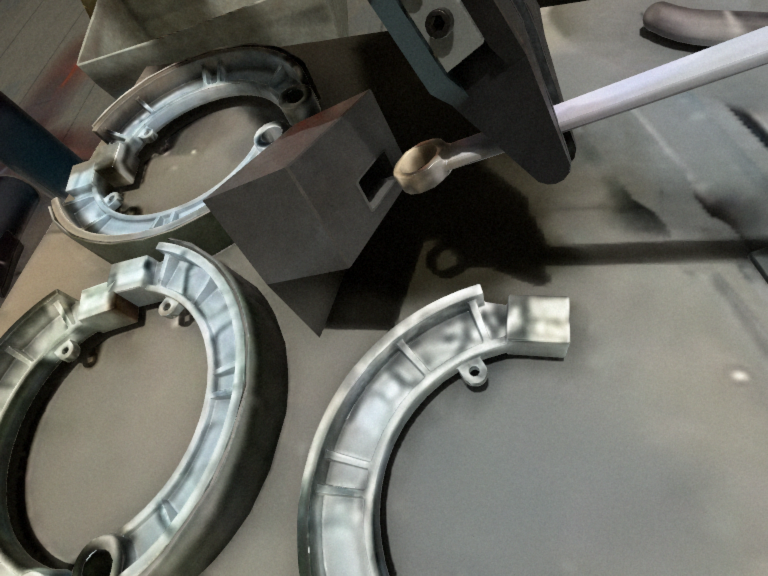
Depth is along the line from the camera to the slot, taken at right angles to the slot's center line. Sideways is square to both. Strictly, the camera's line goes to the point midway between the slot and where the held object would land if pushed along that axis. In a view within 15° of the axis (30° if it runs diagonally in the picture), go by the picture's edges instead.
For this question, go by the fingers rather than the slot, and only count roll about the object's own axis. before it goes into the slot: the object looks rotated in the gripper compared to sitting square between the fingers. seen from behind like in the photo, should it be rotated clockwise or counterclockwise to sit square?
clockwise
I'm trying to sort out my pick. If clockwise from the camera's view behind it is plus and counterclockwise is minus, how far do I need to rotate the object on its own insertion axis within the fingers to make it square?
17°
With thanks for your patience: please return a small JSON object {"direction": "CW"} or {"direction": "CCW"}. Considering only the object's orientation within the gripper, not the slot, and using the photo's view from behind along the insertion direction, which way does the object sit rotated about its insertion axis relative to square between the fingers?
{"direction": "CCW"}
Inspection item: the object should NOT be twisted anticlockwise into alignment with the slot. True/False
True
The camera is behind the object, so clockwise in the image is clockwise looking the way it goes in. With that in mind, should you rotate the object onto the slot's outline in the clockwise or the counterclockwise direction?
Rotate it in the clockwise direction.
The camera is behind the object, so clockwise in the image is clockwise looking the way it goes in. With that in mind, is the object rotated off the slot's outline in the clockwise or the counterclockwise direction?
It's rotated off in the counterclockwise direction.
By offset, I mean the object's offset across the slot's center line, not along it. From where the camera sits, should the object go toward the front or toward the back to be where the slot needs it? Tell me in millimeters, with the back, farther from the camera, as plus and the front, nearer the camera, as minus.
+2.5 mm
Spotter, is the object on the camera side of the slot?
Yes
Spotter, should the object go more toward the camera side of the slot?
No
